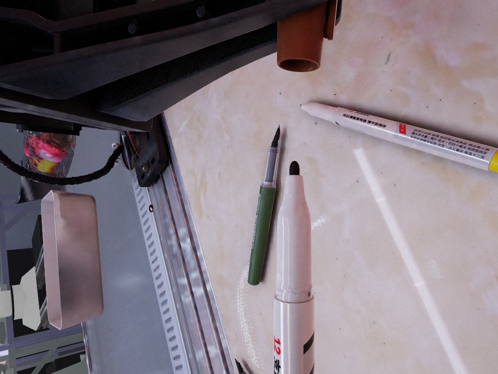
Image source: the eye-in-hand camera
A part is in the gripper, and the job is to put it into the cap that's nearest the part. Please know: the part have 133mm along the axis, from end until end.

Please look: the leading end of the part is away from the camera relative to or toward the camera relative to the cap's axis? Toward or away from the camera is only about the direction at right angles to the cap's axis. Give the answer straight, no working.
Toward
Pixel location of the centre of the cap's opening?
[298, 65]
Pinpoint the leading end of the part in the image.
[294, 160]
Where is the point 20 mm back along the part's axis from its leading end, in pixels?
[294, 244]
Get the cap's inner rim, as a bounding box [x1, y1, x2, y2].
[279, 59, 317, 71]
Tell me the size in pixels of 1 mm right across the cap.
4.1
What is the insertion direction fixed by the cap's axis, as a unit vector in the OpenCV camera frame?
[0.06, -0.99, -0.11]
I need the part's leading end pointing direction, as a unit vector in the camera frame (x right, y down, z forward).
[0.00, -1.00, -0.08]
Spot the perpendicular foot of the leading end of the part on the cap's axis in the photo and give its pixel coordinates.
[293, 161]
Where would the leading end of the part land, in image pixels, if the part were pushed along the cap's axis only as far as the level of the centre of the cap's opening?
[300, 58]
